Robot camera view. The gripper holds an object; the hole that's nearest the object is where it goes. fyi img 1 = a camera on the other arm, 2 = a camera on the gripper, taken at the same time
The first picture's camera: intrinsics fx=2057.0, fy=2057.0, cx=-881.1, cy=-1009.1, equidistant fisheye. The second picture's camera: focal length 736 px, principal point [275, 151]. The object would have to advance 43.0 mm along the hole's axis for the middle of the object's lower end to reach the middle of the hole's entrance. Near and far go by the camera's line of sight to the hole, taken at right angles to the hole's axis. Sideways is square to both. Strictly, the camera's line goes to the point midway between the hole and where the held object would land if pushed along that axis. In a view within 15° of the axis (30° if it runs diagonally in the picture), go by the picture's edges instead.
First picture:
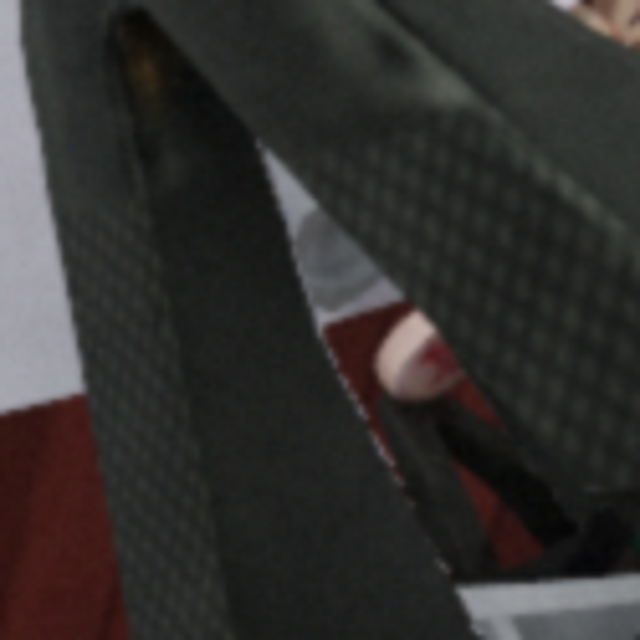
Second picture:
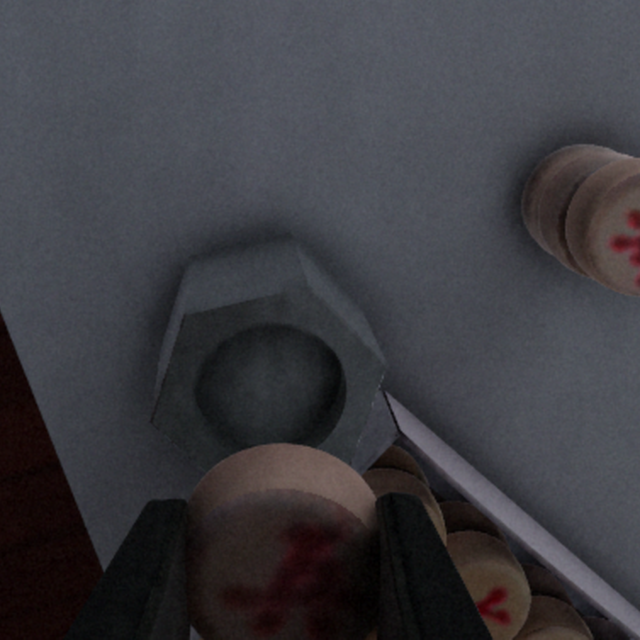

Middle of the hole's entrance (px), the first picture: [355, 240]
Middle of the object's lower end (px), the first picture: [423, 337]
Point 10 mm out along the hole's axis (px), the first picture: [375, 260]
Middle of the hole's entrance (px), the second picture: [269, 395]
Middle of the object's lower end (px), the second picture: [283, 526]
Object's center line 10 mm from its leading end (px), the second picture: [281, 586]
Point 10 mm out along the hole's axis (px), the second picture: [274, 425]
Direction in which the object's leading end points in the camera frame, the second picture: [0.03, -0.20, 0.98]
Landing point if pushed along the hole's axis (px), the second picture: [261, 365]
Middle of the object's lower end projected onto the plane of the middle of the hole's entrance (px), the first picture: [334, 246]

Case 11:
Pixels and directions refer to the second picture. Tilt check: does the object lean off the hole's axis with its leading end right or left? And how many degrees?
Right, 6°

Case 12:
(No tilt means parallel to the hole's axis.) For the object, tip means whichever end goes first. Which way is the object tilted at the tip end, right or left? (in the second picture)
Right

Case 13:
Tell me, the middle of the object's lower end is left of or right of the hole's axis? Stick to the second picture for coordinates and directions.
Left

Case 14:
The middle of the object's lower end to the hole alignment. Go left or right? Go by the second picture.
Right

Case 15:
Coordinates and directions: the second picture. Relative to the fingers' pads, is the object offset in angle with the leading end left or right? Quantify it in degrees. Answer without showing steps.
0°

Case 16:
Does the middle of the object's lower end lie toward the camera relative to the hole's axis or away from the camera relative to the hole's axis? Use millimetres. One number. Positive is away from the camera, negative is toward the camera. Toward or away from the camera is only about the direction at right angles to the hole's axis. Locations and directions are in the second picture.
-6.3

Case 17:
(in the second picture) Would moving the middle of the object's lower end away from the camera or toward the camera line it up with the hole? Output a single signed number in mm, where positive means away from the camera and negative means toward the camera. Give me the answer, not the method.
6.3

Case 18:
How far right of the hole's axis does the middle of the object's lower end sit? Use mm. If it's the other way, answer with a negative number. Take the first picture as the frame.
-4.6

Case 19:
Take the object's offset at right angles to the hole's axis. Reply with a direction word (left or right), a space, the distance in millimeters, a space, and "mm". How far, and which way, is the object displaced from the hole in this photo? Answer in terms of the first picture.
left 4.6 mm
